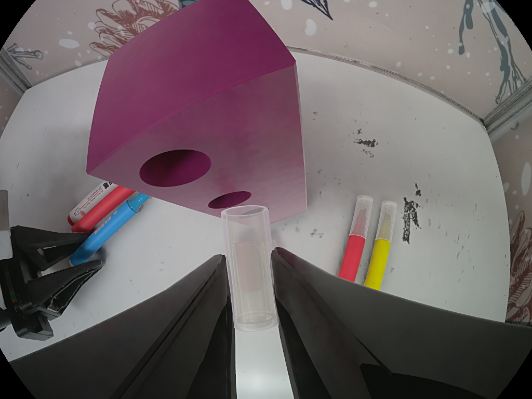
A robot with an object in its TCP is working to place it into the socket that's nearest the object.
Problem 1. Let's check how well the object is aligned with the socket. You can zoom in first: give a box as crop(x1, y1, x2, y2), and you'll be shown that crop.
crop(100, 110, 350, 360)
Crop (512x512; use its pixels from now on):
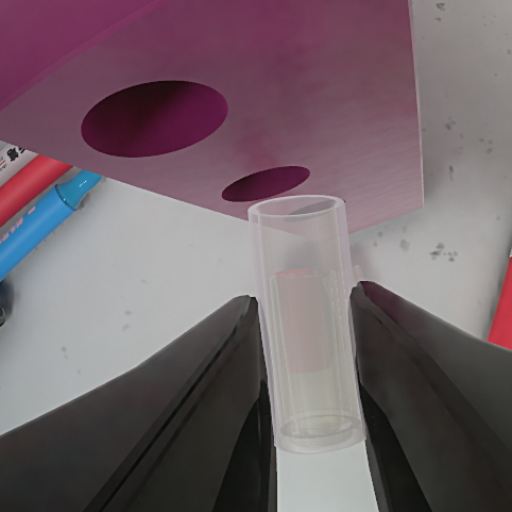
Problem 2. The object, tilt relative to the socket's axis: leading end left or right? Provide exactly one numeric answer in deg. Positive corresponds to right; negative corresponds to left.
11
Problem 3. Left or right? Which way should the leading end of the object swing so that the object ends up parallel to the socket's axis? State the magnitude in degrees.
11° left
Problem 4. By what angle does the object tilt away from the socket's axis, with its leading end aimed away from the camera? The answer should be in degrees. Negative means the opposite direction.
-1
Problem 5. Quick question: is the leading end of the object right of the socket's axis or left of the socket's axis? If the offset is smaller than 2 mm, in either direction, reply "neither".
Right
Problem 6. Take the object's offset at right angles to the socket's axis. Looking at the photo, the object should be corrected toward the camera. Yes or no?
No
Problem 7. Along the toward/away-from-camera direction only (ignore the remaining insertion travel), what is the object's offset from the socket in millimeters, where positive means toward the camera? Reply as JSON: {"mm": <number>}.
{"mm": 8}
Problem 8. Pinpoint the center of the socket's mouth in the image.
(266, 185)
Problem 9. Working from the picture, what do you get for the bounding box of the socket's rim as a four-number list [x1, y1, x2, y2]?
[221, 166, 310, 202]
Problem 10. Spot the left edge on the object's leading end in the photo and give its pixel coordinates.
(248, 210)
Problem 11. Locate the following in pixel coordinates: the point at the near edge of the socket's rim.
(260, 171)
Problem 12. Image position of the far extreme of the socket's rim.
(270, 196)
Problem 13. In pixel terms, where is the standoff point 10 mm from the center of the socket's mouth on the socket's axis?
(281, 238)
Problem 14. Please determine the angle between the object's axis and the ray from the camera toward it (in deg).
78
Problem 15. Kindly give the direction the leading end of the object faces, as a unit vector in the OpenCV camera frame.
[-0.11, -0.96, 0.26]
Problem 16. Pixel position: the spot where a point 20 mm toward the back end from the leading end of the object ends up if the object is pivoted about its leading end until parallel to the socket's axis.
(334, 331)
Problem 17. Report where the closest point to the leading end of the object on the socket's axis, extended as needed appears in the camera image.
(276, 223)
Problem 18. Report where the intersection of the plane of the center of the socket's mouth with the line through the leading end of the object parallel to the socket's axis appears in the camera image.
(283, 164)
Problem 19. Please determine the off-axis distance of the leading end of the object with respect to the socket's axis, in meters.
0.009
